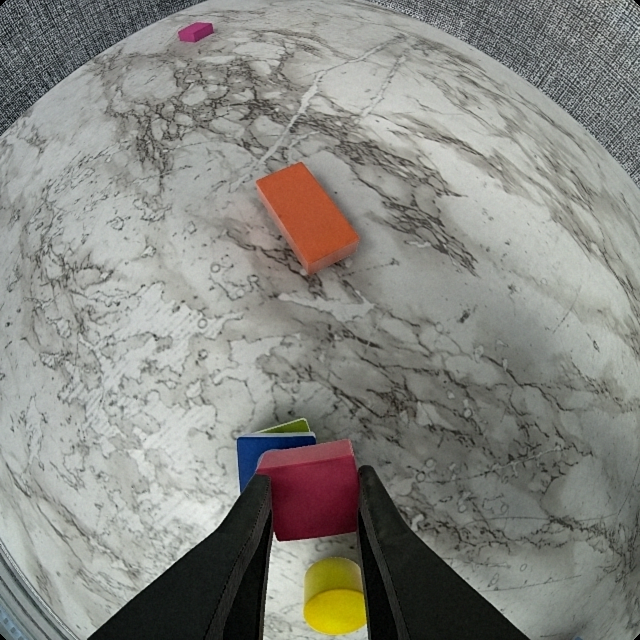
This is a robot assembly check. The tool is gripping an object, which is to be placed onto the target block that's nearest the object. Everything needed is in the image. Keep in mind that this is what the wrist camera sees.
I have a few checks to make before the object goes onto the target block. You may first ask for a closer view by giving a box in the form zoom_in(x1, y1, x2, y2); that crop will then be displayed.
zoom_in(130, 290, 430, 590)
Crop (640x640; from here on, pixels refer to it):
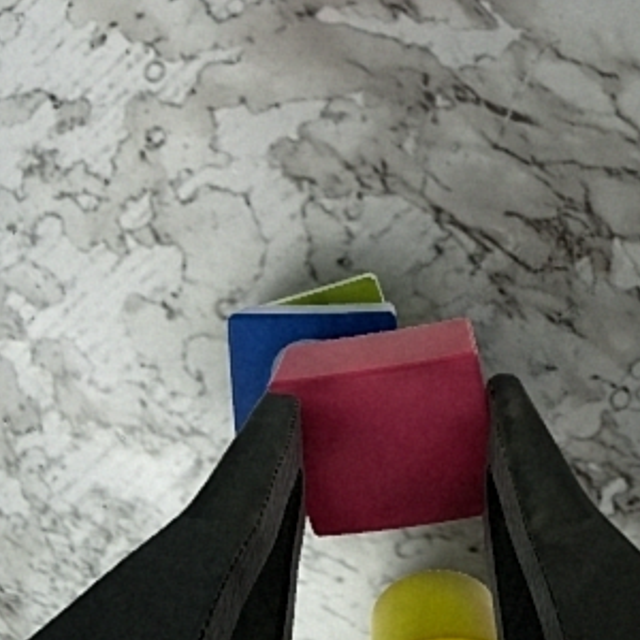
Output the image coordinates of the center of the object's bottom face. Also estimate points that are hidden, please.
(393, 408)
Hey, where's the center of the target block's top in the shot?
(314, 394)
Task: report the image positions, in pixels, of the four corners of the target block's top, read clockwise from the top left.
(224, 313), (396, 309), (406, 468), (236, 470)
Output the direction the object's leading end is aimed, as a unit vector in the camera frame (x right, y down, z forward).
[0.01, 0.02, 1.00]
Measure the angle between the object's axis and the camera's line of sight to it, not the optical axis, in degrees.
29°
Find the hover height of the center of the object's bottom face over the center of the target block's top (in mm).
5 mm
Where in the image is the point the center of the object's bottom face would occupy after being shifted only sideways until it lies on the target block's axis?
(311, 401)
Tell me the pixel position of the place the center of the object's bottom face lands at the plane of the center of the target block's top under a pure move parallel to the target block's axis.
(392, 401)
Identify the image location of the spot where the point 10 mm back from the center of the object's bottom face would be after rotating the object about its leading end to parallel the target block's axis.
(394, 425)
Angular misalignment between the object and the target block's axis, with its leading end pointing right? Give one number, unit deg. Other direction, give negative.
2
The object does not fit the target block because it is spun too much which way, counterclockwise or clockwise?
counterclockwise
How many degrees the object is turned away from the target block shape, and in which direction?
8° counterclockwise
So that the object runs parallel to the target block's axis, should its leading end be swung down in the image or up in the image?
down
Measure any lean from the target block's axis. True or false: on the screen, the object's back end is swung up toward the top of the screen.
False
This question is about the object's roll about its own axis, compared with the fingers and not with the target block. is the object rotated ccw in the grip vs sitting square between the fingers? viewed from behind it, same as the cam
yes
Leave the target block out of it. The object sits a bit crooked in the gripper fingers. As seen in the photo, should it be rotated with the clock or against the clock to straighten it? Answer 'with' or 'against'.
with
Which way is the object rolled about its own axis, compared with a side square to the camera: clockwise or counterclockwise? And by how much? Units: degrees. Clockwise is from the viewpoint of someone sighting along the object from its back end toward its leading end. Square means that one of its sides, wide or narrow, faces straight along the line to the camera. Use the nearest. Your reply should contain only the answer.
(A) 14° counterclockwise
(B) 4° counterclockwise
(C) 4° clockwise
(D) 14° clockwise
A
